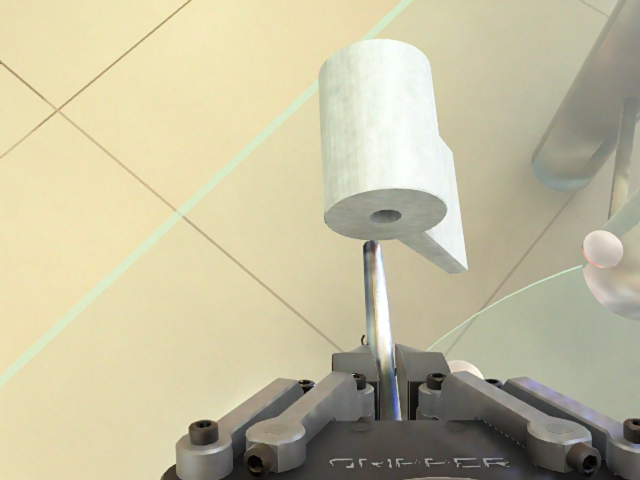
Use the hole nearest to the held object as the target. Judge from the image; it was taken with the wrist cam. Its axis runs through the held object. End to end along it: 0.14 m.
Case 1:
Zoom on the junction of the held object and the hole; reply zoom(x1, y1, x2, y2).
zoom(290, 180, 430, 320)
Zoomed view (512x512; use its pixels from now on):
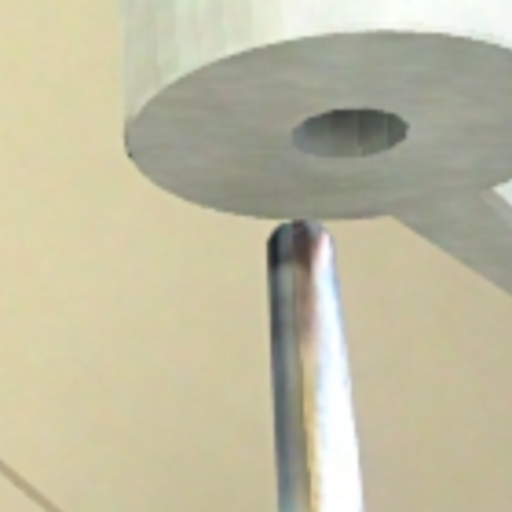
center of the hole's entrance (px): (349, 134)
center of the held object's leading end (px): (298, 226)
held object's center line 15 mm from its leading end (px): (309, 365)
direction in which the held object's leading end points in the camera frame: [-0.04, -0.92, 0.39]
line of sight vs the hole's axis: 65°
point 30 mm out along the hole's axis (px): (373, 423)
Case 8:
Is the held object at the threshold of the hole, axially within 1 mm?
no
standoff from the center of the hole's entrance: 0.56 cm
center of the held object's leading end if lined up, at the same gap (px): (353, 185)
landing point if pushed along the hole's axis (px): (295, 176)
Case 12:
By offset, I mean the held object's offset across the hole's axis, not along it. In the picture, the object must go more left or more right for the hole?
More right
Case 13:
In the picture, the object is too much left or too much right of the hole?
Too much left
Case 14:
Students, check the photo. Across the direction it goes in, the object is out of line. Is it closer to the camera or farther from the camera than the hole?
Farther
